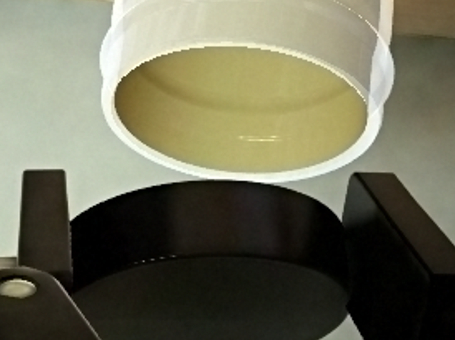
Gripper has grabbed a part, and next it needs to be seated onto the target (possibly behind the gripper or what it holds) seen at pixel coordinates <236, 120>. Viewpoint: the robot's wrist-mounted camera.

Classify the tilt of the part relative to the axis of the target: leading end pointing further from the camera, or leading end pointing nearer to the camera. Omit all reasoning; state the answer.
Further
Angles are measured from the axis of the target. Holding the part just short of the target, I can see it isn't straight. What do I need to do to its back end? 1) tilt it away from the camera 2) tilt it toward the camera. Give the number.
1
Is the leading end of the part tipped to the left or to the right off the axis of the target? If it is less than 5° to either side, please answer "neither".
Left
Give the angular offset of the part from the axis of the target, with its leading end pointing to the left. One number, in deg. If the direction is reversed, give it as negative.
11
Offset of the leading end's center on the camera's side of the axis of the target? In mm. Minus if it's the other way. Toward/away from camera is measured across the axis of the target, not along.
-17.7
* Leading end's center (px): [195, 252]
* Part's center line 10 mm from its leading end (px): [199, 304]
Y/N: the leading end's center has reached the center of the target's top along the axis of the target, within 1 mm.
No
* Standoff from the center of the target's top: 16.9 mm
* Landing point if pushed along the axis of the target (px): [206, 167]
